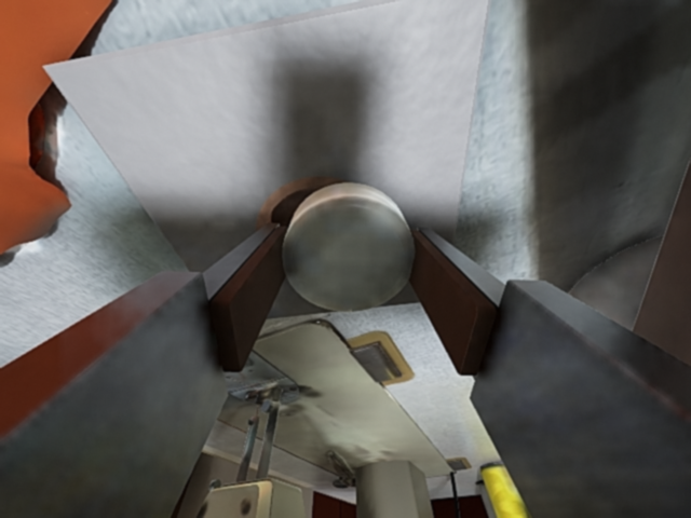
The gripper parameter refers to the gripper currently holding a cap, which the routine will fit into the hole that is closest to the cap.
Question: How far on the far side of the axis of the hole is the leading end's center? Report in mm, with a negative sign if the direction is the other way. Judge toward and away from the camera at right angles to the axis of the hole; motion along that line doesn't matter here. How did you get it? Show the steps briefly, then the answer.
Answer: Leading end at [347, 239], hole at [323, 241]
Gap along the axis ≈ 3.4 mm
Pushed straight in, it lands at [347, 234]
Its miss has a component of 7.7 px to the near side
Scale that way ≈ 2.23 px/mm
Offset = 7.7 / 2.23 = 3.5 mm
=> -3.5
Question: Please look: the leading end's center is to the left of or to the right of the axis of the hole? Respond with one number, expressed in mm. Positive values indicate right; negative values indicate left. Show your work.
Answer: Leading end at [347, 239], hole at [323, 241]
Gap along the axis ≈ 3.4 mm
Pushed straight in, it lands at [347, 234]
Its miss has a component of 23.6 px right
Scale that way ≈ 2.67 px/mm
Offset = 23.6 / 2.67 = 8.8 mm
=> 8.8
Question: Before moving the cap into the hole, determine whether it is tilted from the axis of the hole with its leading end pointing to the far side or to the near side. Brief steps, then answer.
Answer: If it were straight, the cap would be seen about 34° from end-on
It's seen about 29° from end-on
Its back end leans 34 - 29 = 5° to the near side, so its leading end points to the far side
=> far side
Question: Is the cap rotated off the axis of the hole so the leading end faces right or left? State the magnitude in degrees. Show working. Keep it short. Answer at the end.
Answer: Leading end at [347, 239]
10 mm back along its center line: [348, 254]
If it were straight, that would be at [348, 256]
The difference has a component of 0.2 px left
At about 3.04 px/mm, that's 0.2 / 3.04 = 0.1 mm
Its back end leans asin(0.1 / 10) = 1° that way, so its leading end points right
=> right, 1 degree
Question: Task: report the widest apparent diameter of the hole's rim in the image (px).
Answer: 115 px
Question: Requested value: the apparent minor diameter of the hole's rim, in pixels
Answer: 95 px
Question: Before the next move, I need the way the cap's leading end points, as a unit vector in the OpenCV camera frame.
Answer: [-0.02, -0.55, 0.83]
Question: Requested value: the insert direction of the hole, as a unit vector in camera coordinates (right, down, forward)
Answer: [-0.02, -0.62, 0.78]
